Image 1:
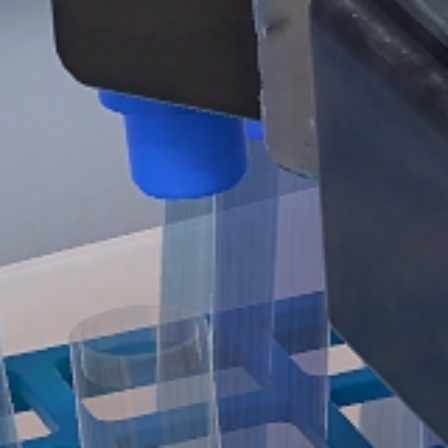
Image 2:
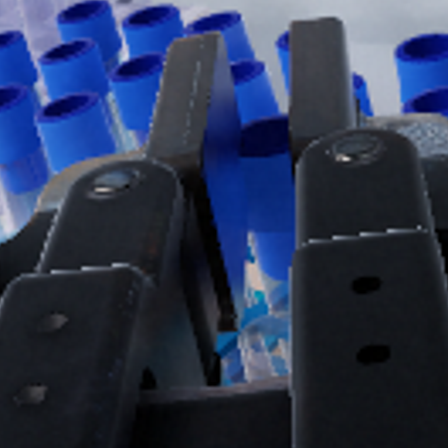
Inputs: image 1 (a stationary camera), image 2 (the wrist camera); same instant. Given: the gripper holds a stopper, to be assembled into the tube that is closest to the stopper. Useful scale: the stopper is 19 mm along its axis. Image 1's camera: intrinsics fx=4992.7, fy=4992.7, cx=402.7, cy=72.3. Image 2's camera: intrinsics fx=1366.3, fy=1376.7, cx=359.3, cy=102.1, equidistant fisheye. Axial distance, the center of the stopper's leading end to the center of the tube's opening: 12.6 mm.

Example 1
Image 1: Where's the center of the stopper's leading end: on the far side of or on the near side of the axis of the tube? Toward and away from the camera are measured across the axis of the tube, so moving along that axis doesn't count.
Far side
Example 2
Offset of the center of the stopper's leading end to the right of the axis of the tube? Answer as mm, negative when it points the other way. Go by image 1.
6
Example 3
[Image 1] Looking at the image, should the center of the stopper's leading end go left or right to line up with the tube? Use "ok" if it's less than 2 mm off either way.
Left
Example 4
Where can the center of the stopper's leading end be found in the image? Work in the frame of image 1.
(192, 180)
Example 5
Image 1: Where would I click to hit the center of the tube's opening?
(138, 331)
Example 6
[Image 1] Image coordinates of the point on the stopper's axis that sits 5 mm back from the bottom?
(184, 124)
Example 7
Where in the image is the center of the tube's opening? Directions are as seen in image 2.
(280, 333)
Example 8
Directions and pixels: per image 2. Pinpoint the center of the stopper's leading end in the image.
(297, 264)
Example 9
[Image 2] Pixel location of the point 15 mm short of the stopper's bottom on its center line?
(277, 162)
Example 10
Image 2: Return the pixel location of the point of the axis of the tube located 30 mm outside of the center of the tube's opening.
(243, 138)
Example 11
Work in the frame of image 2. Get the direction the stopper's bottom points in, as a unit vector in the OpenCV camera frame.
[0.15, 0.92, 0.37]
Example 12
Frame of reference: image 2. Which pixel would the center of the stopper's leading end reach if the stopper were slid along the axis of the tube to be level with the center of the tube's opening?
(311, 344)
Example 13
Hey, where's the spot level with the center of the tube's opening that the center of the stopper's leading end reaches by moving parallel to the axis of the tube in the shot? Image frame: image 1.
(205, 319)
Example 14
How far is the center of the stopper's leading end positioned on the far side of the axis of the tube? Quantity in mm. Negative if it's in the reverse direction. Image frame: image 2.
-4
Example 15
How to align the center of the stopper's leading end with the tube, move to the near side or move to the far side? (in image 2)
Far side
